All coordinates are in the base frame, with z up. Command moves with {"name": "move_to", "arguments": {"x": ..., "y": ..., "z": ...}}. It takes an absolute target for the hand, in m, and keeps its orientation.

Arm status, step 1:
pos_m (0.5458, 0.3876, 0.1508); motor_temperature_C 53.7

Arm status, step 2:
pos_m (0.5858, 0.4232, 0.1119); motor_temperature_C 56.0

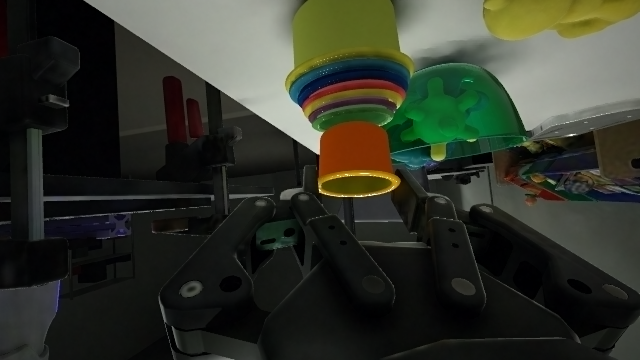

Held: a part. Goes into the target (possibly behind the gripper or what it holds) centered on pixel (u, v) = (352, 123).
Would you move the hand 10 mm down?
{"name": "move_to", "arguments": {"x": 0.5858, "y": 0.4232, "z": 0.1019}}
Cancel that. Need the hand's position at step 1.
(0.5458, 0.3876, 0.1508)
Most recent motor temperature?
56.0 C
